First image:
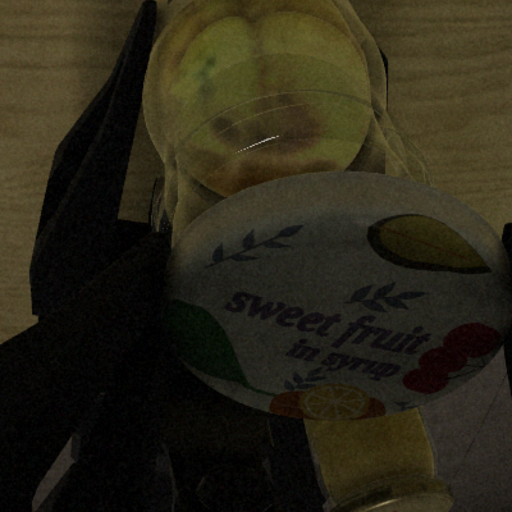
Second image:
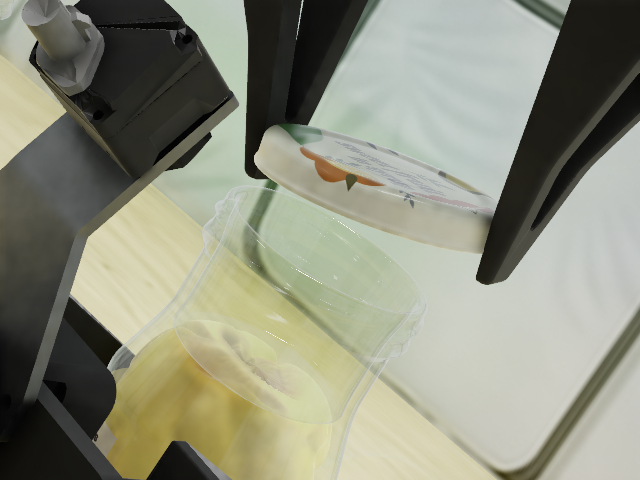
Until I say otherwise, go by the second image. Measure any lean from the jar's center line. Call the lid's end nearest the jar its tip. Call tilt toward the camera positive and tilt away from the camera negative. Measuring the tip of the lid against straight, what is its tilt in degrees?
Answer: +4°
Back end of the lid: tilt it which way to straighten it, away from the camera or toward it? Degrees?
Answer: Toward the camera, 4°
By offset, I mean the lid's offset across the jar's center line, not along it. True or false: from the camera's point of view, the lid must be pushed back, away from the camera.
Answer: True
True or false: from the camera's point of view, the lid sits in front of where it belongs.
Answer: True
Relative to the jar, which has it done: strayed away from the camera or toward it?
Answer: toward
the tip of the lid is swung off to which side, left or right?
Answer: right
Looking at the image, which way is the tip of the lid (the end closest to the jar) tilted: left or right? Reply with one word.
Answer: right
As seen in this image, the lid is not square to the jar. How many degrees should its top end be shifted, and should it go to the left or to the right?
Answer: 11 degrees, to the right
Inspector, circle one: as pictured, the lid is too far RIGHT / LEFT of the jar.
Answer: Right
